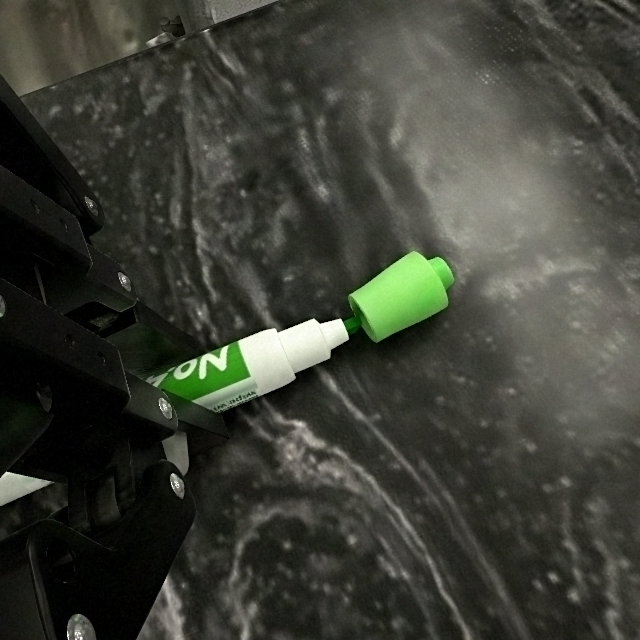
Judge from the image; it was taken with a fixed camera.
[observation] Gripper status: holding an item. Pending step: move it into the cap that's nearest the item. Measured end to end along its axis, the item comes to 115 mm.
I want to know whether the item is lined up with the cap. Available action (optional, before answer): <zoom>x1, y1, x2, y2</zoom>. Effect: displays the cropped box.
<zoom>250, 280, 380, 410</zoom>
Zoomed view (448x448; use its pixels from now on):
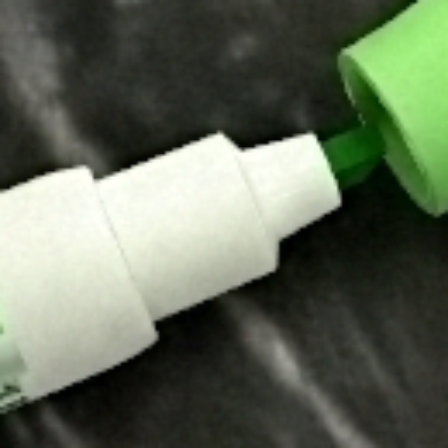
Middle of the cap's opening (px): (386, 135)
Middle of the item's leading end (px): (382, 141)
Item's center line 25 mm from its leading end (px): (99, 257)
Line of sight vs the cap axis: 80°
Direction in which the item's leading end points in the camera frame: [0.92, -0.38, 0.06]
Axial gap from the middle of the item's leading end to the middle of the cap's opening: 0 mm
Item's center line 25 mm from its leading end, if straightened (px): (119, 297)
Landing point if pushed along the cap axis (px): (387, 138)
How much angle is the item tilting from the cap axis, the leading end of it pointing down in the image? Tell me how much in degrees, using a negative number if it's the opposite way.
8
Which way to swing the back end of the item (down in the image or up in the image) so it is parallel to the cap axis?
Down
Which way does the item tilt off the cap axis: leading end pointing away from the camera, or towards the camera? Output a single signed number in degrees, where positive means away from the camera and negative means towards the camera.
-3
